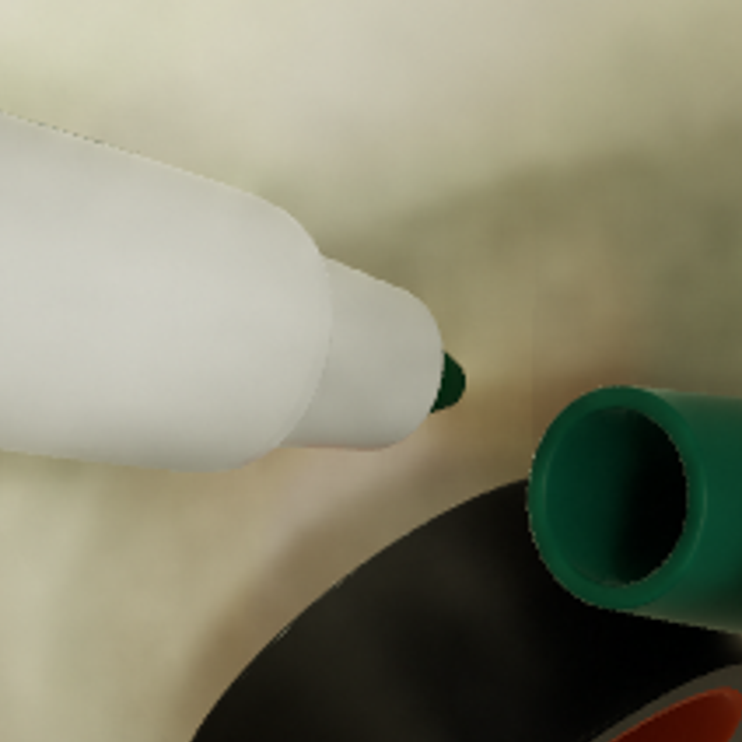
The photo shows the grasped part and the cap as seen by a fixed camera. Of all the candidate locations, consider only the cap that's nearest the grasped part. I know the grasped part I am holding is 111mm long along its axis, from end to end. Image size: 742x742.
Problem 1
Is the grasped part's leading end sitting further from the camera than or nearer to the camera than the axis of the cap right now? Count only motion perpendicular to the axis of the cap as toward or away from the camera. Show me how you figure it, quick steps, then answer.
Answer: Leading end at x=450, y=384, cap at x=611, y=496
Gap along the axis ≈ 9.9 mm
Pushed straight in, it lands at x=540, y=404
Its miss has a component of 86.6 px further from the camera
Scale that way ≈ 10.6 px/mm
Offset = 86.6 / 10.6 = 8.2 mm
Final answer: further

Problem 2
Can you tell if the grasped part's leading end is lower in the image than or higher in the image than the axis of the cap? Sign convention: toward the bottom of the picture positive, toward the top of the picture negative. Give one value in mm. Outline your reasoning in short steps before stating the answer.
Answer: Leading end at x=450, y=384, cap at x=611, y=496
Gap along the axis ≈ 9.9 mm
Pushed straight in, it lands at x=540, y=404
Its miss has a component of 77.3 px toward the top of the picture
Scale that way ≈ 13.71 px/mm
Offset = 77.3 / 13.71 = 5.6 mm
Final answer: -5.6

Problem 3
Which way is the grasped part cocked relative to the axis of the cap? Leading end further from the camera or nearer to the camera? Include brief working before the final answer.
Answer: Leading end at x=450, y=384
30 mm back along its center line: x=115, y=309
If it were straight, that would be at x=98, y=308
The difference has a component of 16.1 px nearer to the camera
At about 11.05 px/mm, that's 16.1 / 11.05 = 1.5 mm
Its rear end leans asin(1.5 / 30) = 3° that way, so its leading end points further from the camera
Final answer: further
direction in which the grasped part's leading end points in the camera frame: [0.51, 0.12, 0.85]
